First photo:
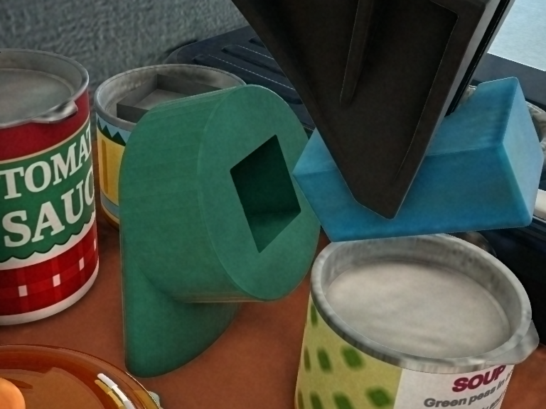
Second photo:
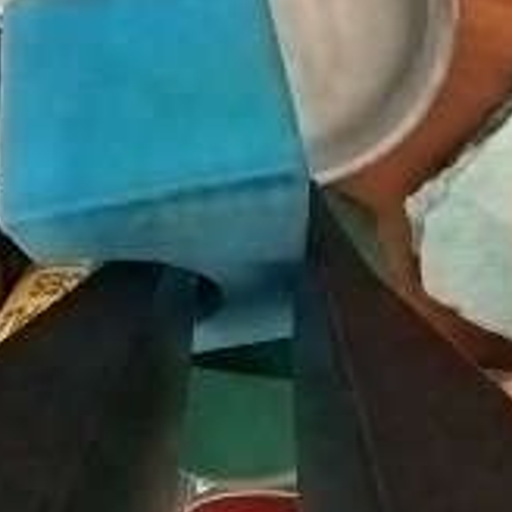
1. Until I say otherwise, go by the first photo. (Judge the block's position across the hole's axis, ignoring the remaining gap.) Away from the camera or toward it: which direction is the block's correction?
Toward the camera.
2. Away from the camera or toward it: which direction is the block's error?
Away from the camera.
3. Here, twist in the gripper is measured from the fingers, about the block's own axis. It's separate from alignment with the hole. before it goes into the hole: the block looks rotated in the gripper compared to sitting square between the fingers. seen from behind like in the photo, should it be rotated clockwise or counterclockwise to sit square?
clockwise
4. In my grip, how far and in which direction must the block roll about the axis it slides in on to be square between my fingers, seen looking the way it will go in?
11.4° clockwise
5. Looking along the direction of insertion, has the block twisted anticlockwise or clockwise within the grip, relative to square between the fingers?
anticlockwise
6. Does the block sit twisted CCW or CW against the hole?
It sits twisted 17.3° CCW.
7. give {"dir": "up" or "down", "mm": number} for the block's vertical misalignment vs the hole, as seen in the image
{"dir": "up", "mm": 2.4}
